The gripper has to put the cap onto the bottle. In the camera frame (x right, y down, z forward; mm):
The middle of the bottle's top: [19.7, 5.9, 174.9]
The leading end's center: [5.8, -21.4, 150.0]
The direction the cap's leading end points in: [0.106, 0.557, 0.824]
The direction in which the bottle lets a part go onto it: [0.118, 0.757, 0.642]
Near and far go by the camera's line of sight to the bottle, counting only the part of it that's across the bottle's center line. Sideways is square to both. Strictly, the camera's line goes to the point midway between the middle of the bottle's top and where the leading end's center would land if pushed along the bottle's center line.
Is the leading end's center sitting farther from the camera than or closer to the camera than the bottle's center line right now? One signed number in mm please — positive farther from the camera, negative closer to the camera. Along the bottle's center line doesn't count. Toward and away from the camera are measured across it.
-1
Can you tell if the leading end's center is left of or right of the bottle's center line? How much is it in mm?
9 mm left
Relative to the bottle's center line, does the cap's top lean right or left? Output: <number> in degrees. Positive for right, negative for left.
1
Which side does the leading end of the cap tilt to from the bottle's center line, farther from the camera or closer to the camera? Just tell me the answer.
farther
